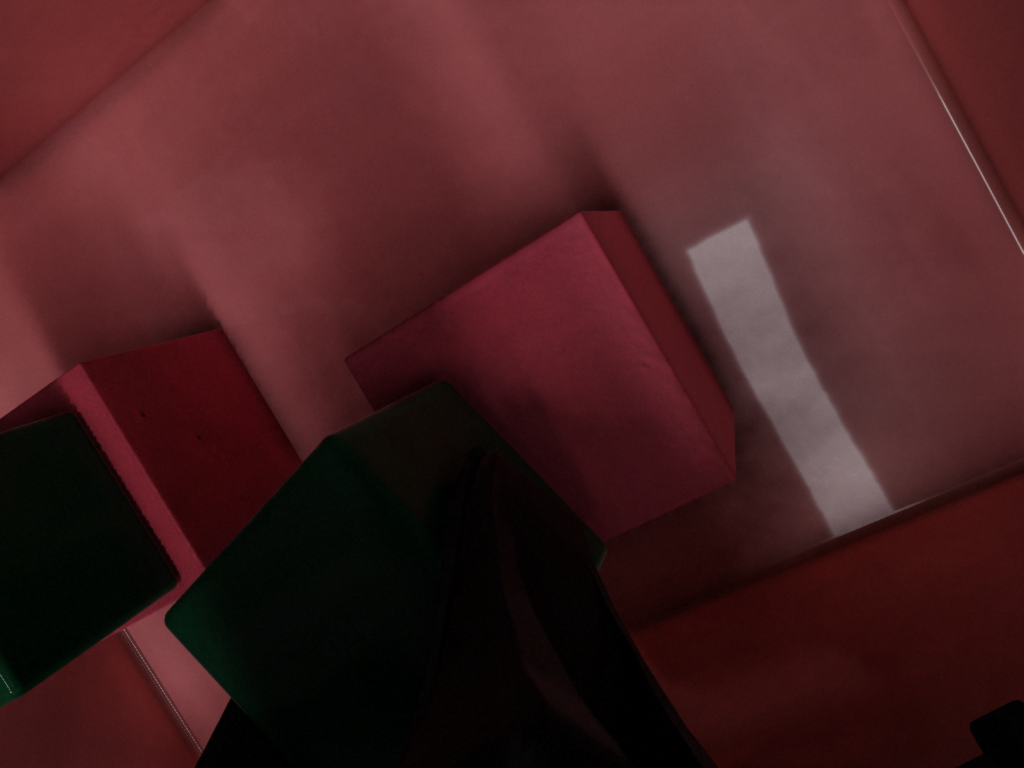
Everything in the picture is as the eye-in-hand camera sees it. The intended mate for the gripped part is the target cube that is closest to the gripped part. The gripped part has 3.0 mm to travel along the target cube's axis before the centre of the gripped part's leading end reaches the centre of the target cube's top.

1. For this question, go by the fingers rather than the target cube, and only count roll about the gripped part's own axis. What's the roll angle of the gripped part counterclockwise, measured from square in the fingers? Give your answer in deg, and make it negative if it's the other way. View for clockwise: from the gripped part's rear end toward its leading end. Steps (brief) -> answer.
Across its leading end, its midline runs from (372, 451) to (530, 617)
Square in the fingers, that would run from (380, 443) to (521, 624)
So it's rolled about 6° counterclockwise
Answer: 6
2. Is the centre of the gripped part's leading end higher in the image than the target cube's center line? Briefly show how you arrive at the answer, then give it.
Leading end at (451, 533), target cube at (529, 417)
Gap along the axis ≈ 3.0 mm
Pushed straight on, it lands at (455, 528)
Its miss has a component of 116.9 px down in the image
Scale that way ≈ 4.6 px/mm
Offset = 116.9 / 4.6 = 25.4 mm
Answer: No
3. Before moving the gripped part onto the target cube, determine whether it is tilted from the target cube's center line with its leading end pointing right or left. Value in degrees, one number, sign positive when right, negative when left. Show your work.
Leading end at (451, 533)
30 mm back along its center line: (391, 594)
If it were straight, that would be at (396, 596)
The difference has a component of 4.8 px left
At about 5.33 px/mm, that's 4.8 / 5.33 = 0.9 mm
Its rear end leans asin(0.9 / 30) = 2° that way, so its leading end points right
Answer: 2
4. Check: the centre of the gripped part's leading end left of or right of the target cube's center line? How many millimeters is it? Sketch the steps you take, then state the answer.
Leading end at (451, 533), target cube at (529, 417)
Gap along the axis ≈ 3.0 mm
Pushed straight on, it lands at (455, 528)
Its miss has a component of 74.3 px left
Scale that way ≈ 4.64 px/mm
Offset = 74.3 / 4.64 = 16.0 mm
Answer: Left, 16.0 mm
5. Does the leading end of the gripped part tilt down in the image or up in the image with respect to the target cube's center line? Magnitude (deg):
Down, 1°
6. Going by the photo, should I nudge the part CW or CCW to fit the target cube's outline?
Nudge it 15° CW.
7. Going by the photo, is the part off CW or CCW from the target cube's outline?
It's off 15° CCW.
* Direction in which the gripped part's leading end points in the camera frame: [0.28, -0.19, 0.94]
